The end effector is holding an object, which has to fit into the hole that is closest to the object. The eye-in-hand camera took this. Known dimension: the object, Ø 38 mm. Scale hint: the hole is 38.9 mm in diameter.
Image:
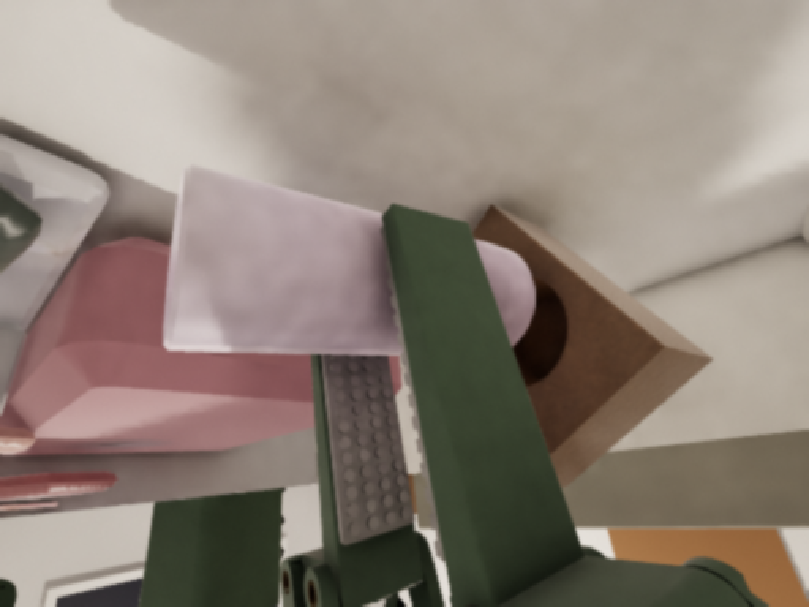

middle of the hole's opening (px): (515, 330)
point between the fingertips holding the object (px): (380, 272)
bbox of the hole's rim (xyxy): [474, 276, 567, 387]
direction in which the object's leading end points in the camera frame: [0.83, 0.09, 0.55]
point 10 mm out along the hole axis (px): (496, 326)
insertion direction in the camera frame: [0.80, 0.17, 0.58]
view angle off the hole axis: 38°

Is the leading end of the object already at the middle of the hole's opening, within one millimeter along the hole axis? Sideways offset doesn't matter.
no
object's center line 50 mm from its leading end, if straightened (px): (373, 269)
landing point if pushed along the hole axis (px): (513, 306)
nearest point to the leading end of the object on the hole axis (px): (498, 327)

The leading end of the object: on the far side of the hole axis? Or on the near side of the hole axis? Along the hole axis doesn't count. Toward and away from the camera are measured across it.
far side

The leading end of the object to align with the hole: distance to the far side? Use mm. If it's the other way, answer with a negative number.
-3.4

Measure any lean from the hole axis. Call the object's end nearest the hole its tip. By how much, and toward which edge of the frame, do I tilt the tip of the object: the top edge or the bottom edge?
5° toward the bottom edge

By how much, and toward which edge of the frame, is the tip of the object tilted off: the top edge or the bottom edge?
5° toward the top edge
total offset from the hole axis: 9.0 mm
